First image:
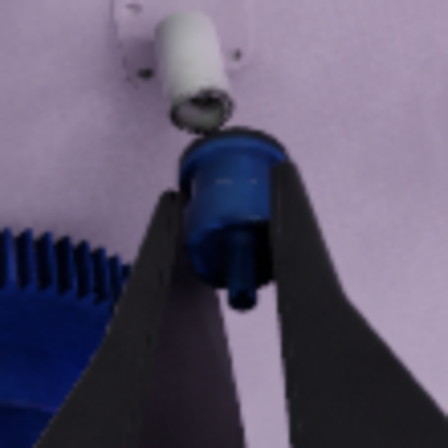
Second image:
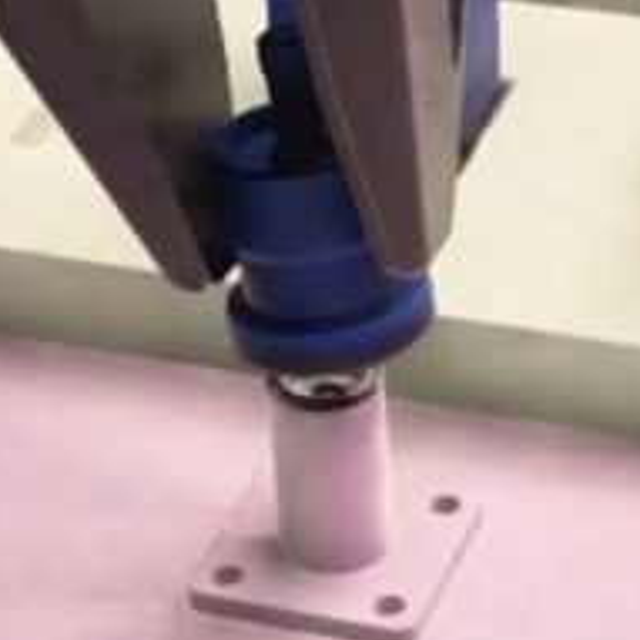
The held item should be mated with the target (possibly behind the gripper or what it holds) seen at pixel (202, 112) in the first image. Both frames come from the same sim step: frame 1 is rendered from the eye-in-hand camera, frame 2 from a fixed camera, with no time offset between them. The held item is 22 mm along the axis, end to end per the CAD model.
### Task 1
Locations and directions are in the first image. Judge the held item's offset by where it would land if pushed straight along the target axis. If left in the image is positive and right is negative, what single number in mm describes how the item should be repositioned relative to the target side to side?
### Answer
+2 mm
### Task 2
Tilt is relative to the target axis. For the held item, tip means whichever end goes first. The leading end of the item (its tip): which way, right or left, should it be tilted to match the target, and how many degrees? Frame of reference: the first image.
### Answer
Left, 7°
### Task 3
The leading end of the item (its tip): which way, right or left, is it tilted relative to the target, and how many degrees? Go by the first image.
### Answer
Right, 7°
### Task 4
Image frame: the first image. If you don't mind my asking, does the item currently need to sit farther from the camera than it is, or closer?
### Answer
closer
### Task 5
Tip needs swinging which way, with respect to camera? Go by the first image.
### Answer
Toward the camera.
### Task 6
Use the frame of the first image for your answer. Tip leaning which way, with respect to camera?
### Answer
Away from the camera.
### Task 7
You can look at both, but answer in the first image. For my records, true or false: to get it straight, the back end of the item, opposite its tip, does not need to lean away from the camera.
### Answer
False
